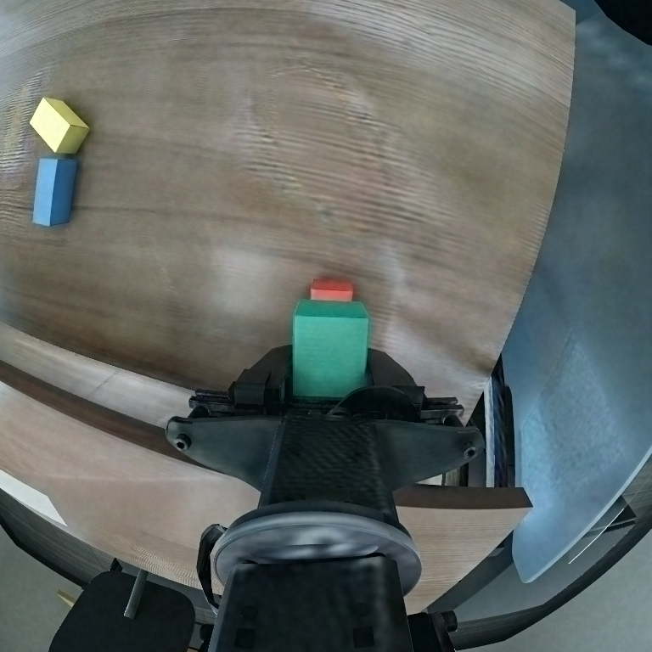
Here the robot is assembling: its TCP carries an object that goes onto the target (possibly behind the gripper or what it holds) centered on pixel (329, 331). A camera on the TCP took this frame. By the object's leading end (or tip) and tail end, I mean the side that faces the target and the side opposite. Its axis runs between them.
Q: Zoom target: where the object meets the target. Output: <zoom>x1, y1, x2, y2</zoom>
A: <zoom>210, 190, 490, 470</zoom>
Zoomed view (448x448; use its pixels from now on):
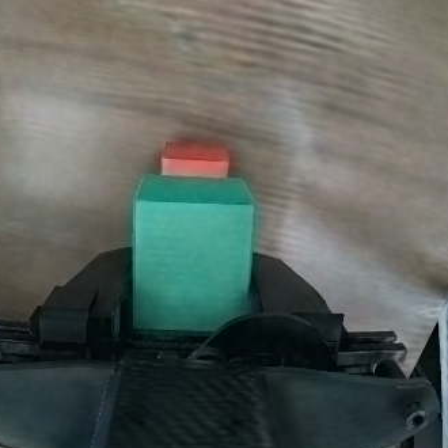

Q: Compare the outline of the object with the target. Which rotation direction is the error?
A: Counterclockwise

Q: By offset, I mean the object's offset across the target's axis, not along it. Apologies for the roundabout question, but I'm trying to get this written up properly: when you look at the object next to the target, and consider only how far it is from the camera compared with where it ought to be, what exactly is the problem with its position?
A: It's too close to the camera

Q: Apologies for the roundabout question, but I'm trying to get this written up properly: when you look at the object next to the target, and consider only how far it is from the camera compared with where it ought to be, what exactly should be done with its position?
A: Move it farther from the camera

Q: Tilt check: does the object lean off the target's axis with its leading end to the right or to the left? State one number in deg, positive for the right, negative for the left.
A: -1

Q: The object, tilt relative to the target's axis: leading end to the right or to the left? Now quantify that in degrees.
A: 1° left

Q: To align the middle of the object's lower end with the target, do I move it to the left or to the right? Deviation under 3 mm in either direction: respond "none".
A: none

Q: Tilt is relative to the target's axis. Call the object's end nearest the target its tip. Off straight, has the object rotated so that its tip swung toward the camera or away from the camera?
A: Away from the camera

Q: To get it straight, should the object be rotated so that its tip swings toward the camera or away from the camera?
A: Toward the camera
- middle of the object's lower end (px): (189, 272)
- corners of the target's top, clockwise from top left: (160, 155), (230, 160), (218, 289), (155, 284)
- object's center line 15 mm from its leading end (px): (189, 293)
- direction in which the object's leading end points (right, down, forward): [0.01, -0.29, 0.96]
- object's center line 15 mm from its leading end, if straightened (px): (188, 297)
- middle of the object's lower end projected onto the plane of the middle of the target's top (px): (193, 197)
